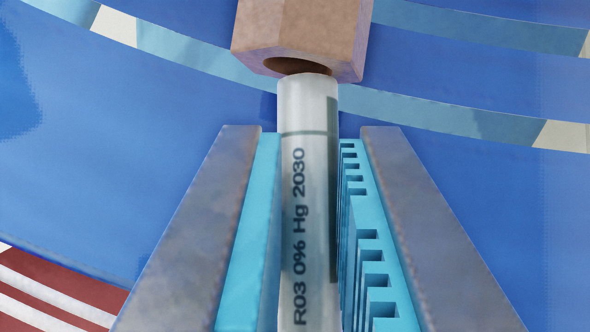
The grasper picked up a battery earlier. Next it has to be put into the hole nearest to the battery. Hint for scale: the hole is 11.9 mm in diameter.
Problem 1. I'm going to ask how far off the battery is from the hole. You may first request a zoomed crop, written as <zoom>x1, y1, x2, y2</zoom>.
<zoom>210, 30, 490, 310</zoom>
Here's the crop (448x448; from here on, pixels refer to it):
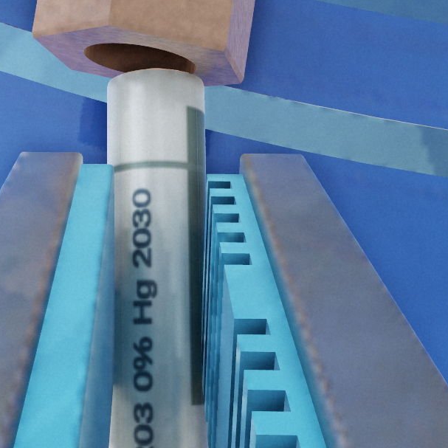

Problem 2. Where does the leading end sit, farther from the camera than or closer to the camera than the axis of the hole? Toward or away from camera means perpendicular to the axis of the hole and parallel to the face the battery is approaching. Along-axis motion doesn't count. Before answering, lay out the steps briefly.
Leading end at (155, 72), hole at (140, 61)
Gap along the axis ≈ 0.5 mm
Pushed straight in, it lands at (156, 68)
Its miss has a component of 4.3 px farther from the camera
Scale that way ≈ 2.45 px/mm
Offset = 4.3 / 2.45 = 1.8 mm
=> Farther

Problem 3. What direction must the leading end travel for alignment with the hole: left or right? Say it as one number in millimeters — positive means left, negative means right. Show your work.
Leading end at (155, 72), hole at (140, 61)
Gap along the axis ≈ 0.5 mm
Pushed straight in, it lands at (156, 68)
Its miss has a component of 16.8 px right
Scale that way ≈ 9.49 px/mm
Offset = 16.8 / 9.49 = 1.8 mm
=> +1.8

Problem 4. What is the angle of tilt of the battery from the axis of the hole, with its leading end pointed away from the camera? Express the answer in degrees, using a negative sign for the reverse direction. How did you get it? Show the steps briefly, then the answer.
If it were straight, the battery would be seen about 76° from end-on
It's seen about 72° from end-on
Its tail end leans 76 - 72 = 4° closer to the camera, so its leading end points farther from the camera
=> +4

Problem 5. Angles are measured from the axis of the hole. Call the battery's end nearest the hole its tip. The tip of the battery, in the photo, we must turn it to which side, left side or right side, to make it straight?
right

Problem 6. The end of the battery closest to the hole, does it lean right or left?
It leans left.
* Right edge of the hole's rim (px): (196, 70)
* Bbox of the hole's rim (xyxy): [84, 43, 196, 77]
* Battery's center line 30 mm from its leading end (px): (158, 358)
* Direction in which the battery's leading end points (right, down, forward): [-0.01, -0.99, 0.15]
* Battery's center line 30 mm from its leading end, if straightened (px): (111, 354)
